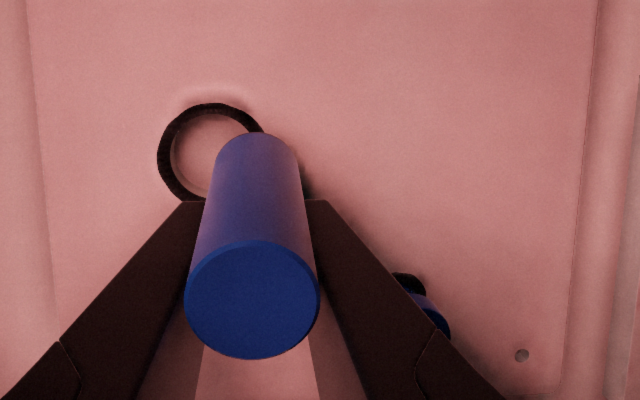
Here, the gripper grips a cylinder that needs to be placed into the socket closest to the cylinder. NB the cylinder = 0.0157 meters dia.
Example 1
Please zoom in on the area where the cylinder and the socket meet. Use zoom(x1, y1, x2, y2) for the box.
zoom(50, 40, 370, 360)
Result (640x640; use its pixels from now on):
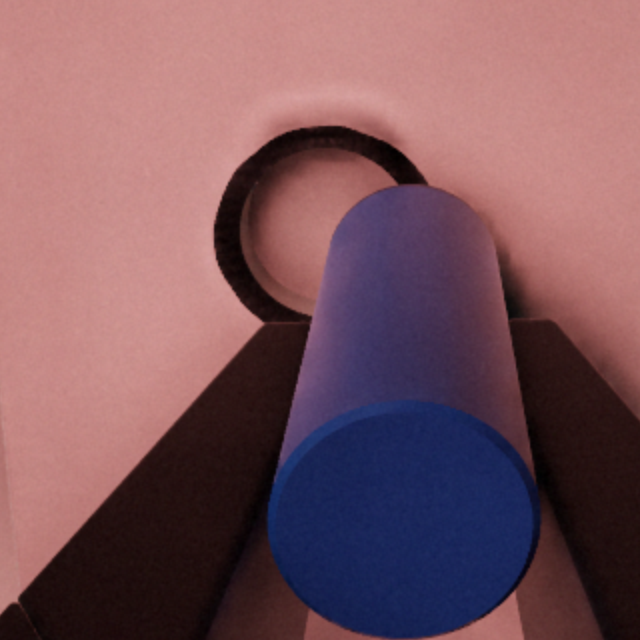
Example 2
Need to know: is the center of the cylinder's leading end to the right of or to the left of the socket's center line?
Right
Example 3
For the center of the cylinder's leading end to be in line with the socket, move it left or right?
Left
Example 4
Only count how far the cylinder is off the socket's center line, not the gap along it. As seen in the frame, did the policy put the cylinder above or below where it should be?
Below
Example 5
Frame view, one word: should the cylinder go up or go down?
up
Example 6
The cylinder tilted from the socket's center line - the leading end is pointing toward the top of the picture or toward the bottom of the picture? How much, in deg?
Up, 7°
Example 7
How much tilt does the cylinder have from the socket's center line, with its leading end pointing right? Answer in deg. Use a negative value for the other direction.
1
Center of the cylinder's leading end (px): (412, 264)
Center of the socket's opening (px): (327, 235)
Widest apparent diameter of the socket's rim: 177 px
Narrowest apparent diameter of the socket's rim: 169 px
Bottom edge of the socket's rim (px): (331, 320)
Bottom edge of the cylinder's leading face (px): (414, 342)
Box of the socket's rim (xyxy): [239, 148, 415, 319]
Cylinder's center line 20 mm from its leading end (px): (410, 342)
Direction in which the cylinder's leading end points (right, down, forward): [-0.08, -0.35, 0.93]
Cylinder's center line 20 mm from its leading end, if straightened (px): (416, 313)
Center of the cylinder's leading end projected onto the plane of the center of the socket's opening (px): (411, 248)
